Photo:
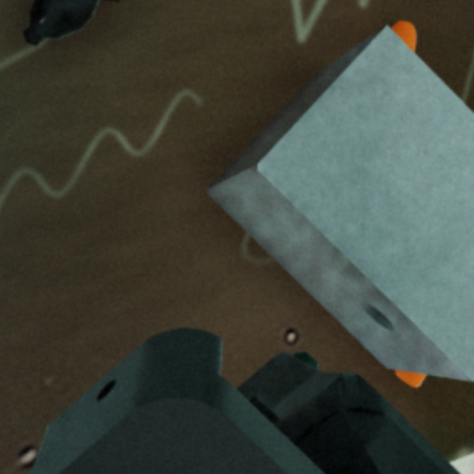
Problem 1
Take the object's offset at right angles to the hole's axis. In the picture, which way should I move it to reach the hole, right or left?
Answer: right
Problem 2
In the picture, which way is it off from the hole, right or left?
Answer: left
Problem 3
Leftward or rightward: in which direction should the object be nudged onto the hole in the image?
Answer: Rightward
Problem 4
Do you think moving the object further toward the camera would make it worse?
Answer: Yes
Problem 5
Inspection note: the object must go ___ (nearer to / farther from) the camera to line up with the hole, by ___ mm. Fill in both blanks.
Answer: Farther from, 4.3 mm
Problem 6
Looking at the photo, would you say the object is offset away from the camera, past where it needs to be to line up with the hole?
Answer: No
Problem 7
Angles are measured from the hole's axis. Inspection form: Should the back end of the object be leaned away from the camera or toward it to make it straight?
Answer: The back end should be leaned 5.5° toward the camera.
